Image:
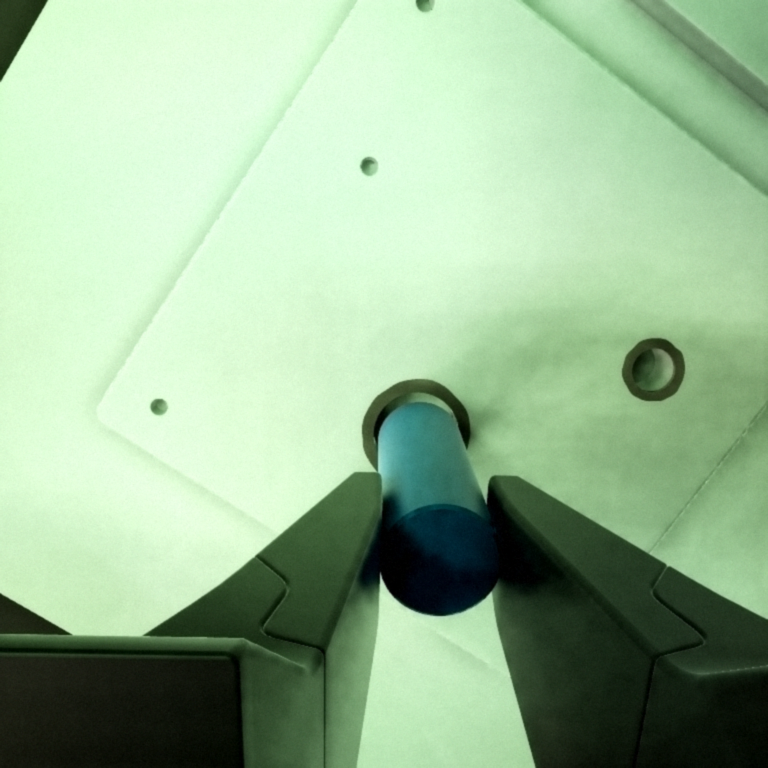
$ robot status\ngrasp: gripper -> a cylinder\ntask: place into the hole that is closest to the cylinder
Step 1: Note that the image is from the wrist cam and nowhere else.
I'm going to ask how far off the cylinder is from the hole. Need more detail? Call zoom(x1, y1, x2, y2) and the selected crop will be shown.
zoom(250, 330, 540, 620)
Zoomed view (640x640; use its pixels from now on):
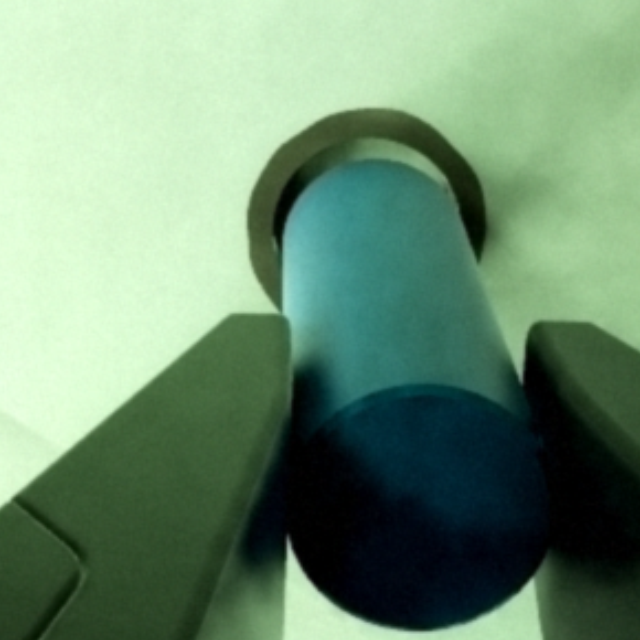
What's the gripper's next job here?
Tilt the cylinder's back end 3° right and 2° towards the camera, pivoting on its leading end. Then push it straight in.
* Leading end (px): [373, 244]
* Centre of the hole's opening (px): [366, 230]
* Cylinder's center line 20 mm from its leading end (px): [388, 327]
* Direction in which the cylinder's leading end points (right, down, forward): [-0.01, -0.24, 0.97]
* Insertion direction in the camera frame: [-0.05, -0.19, 0.98]
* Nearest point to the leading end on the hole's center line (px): [370, 242]
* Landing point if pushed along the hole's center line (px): [369, 232]
